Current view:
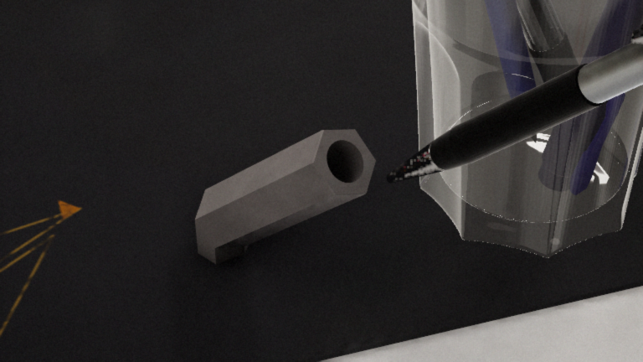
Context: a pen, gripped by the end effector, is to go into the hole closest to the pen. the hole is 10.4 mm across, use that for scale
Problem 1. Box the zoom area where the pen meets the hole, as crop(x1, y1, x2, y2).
crop(280, 80, 480, 280)
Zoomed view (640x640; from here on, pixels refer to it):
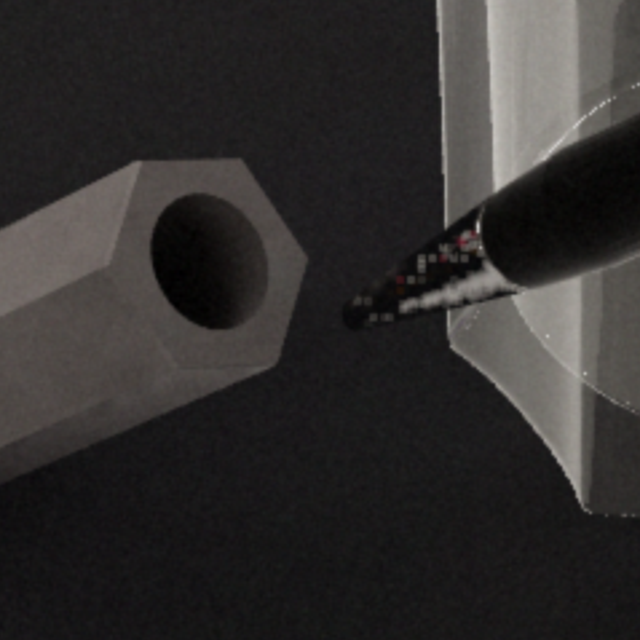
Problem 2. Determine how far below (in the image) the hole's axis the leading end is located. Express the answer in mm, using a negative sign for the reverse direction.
7.9
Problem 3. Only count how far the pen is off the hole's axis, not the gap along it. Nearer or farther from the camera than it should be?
nearer
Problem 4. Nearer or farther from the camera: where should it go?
farther
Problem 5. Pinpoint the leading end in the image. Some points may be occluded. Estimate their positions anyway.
(352, 317)
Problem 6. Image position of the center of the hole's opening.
(210, 261)
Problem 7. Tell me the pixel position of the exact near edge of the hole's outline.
(158, 284)
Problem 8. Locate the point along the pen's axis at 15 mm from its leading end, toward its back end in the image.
(478, 258)
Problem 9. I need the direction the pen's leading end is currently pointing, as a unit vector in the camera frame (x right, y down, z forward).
[-0.54, 0.26, 0.80]
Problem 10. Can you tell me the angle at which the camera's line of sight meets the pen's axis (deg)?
39
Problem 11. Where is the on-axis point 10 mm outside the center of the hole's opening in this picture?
(286, 225)
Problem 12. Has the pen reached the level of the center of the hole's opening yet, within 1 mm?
no
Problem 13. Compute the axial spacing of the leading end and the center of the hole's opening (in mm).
16.6
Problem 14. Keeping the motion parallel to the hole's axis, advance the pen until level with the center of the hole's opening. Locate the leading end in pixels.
(221, 374)
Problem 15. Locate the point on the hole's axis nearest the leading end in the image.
(339, 200)
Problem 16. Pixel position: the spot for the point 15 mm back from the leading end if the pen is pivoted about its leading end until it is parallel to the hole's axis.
(479, 261)
